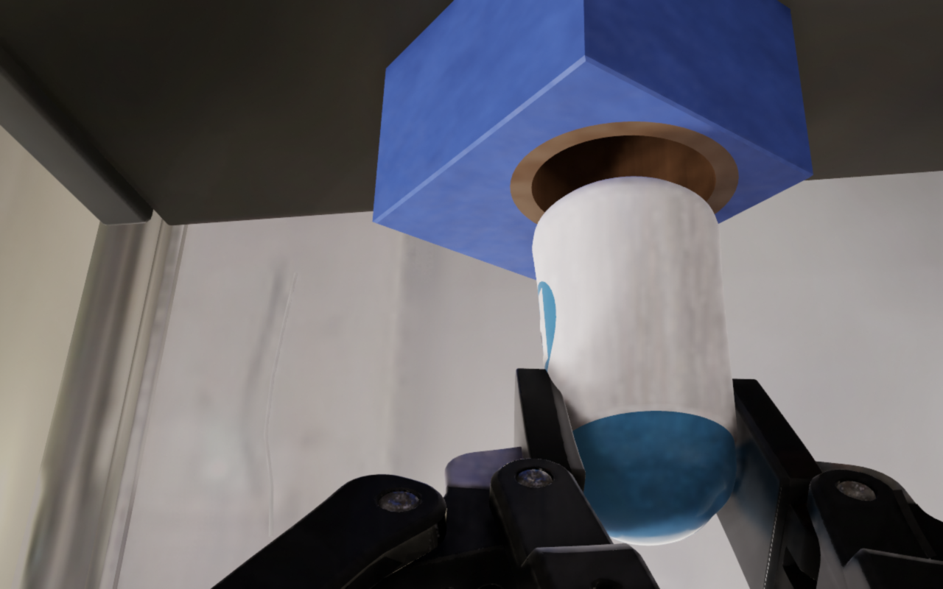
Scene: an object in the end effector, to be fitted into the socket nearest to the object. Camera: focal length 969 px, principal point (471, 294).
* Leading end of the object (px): (623, 229)
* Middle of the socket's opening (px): (622, 187)
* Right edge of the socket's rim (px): (715, 182)
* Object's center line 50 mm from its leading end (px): (647, 476)
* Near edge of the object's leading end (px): (620, 171)
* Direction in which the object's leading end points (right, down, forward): [0.01, -0.82, 0.57]
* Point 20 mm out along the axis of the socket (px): (626, 276)
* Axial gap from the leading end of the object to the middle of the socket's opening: 14.2 mm
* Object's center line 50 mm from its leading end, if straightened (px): (633, 492)
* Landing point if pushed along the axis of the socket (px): (621, 166)
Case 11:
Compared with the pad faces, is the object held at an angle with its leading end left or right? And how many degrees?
0 degrees
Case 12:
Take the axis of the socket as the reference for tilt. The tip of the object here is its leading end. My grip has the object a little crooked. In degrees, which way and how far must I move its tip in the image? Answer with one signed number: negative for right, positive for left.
-2°
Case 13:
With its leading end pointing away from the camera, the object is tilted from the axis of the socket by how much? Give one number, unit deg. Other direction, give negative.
9
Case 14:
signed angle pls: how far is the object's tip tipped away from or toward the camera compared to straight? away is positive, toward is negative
+9°
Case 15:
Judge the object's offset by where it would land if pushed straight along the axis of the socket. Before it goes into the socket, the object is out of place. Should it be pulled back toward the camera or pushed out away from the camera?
Pushed out
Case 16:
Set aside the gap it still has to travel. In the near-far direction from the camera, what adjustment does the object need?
Move it farther from the camera.
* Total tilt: 9 degrees
